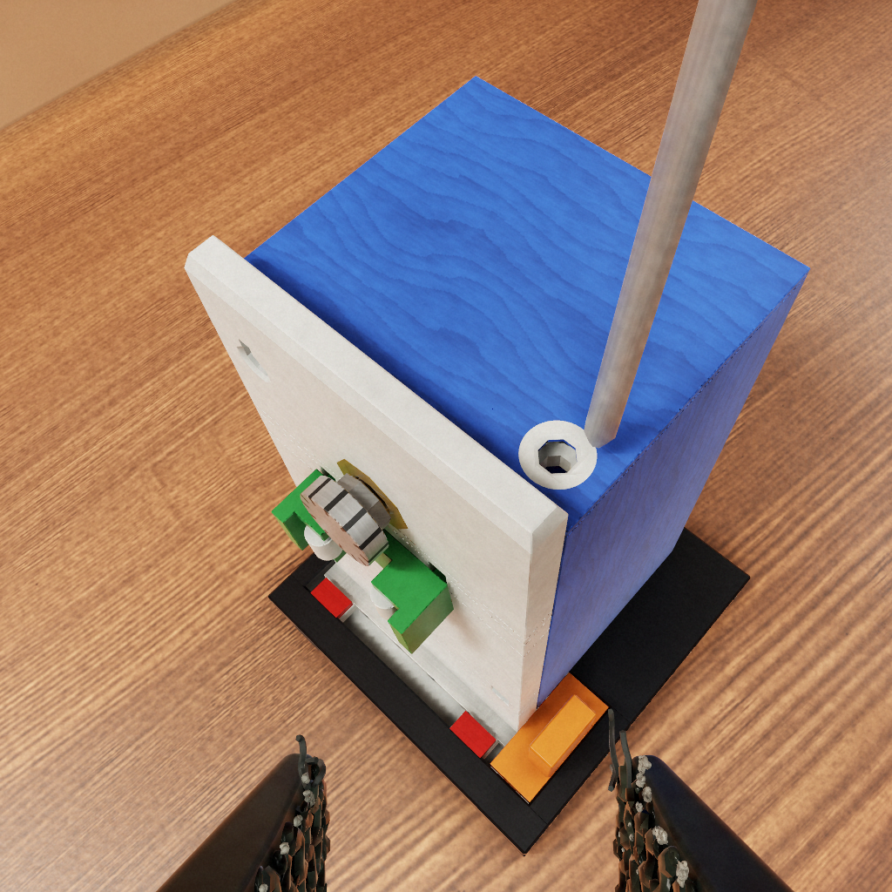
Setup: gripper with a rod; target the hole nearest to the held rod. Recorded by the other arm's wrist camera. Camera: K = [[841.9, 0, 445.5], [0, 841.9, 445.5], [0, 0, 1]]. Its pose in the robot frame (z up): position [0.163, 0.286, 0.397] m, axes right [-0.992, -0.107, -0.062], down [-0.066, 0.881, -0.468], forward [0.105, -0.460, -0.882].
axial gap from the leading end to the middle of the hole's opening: 4.9 mm
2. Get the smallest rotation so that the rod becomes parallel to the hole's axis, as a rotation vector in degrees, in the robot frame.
[-8, 4, 0]
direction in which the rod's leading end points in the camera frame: [-0.03, 0.58, 0.82]
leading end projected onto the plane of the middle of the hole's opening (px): (594, 452)
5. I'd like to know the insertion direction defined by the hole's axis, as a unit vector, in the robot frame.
[0.00, 0.00, -1.00]
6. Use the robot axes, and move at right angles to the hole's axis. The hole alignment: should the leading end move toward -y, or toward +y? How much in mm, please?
+y, 1.1 mm
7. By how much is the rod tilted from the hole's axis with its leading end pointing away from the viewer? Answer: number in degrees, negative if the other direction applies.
-8.1
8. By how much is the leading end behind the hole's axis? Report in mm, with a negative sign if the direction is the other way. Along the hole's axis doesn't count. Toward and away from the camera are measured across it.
2.0
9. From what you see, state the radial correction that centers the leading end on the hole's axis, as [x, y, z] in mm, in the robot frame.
[8.4, 1.1, 0.0]
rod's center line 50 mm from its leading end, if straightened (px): (624, 306)
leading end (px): (596, 442)
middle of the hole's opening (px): (557, 454)
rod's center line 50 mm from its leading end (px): (644, 279)
